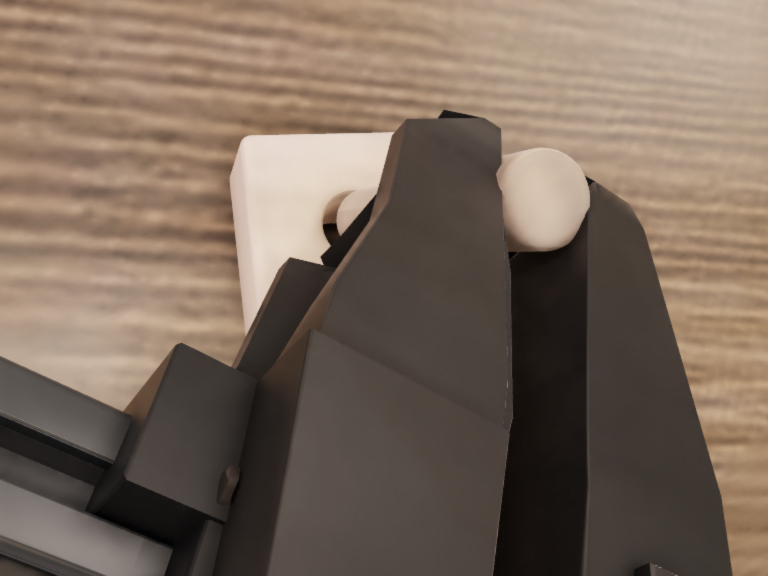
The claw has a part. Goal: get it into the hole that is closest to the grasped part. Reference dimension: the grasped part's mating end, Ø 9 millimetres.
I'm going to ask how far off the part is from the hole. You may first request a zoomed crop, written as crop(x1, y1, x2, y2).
crop(320, 140, 470, 290)
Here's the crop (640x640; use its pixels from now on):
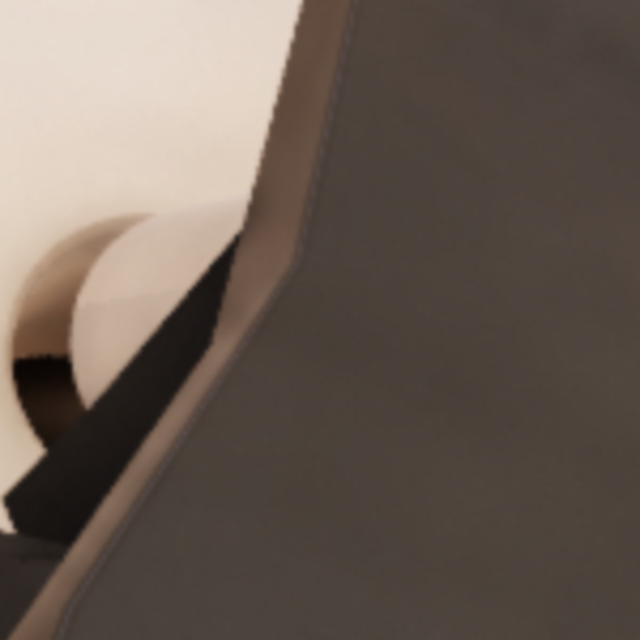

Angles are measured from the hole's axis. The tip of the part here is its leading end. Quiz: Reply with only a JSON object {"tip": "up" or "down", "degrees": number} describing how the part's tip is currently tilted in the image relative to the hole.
{"tip": "up", "degrees": 14}

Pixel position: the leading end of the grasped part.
[200, 346]

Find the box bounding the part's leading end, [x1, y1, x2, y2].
[69, 209, 328, 482]

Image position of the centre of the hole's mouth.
[160, 358]

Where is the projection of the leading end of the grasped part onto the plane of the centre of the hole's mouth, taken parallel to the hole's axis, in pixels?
[184, 365]

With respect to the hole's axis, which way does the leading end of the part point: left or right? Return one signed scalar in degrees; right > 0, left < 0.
-4

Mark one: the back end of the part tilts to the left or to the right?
right

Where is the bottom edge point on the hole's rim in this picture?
[159, 504]

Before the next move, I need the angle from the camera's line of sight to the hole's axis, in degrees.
23

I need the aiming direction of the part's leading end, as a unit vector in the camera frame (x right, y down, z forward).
[-0.33, -0.02, 0.94]
